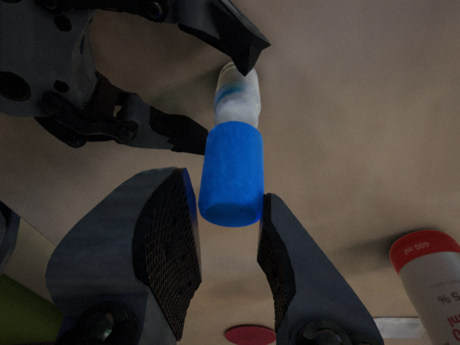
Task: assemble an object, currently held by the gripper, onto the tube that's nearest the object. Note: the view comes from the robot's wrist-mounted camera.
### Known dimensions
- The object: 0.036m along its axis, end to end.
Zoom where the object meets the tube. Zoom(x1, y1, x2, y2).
zoom(150, 100, 310, 260)
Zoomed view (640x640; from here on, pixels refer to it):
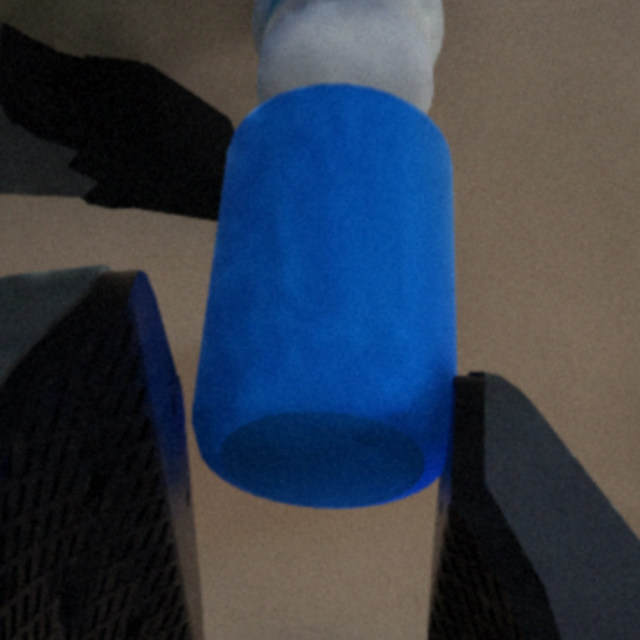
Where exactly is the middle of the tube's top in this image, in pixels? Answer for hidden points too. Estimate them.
[344, 92]
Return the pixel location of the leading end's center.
[339, 168]
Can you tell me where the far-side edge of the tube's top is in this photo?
[340, 168]
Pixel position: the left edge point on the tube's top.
[254, 87]
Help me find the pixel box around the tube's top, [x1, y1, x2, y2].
[255, 7, 434, 168]
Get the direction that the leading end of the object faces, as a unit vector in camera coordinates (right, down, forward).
[0.05, -0.80, 0.60]
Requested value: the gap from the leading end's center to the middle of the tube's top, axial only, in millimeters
16.8
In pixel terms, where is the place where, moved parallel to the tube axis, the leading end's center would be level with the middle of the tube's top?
[343, 94]
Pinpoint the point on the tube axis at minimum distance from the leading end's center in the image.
[340, 165]
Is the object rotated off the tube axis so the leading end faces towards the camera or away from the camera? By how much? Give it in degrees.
14° towards
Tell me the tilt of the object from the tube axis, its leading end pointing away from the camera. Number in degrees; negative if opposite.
-14
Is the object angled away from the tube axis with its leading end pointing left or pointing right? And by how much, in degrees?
0°
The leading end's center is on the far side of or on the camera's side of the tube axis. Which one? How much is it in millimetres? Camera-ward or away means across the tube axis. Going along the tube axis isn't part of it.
0.4 mm to the far side
